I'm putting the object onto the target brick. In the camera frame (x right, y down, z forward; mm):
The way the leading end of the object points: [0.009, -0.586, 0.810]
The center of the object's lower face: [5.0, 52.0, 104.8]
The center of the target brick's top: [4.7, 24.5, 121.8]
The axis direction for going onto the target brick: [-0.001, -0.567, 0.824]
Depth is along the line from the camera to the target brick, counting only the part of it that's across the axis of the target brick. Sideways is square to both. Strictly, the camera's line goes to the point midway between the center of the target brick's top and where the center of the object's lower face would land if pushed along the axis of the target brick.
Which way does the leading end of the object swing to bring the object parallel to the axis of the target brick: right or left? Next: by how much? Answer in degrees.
1° left
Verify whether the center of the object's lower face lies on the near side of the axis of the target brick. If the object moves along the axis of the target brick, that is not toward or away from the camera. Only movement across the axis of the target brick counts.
No
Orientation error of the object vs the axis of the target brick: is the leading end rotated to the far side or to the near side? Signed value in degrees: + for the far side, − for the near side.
-1
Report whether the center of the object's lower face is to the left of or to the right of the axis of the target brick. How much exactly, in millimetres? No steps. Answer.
0.4 mm left
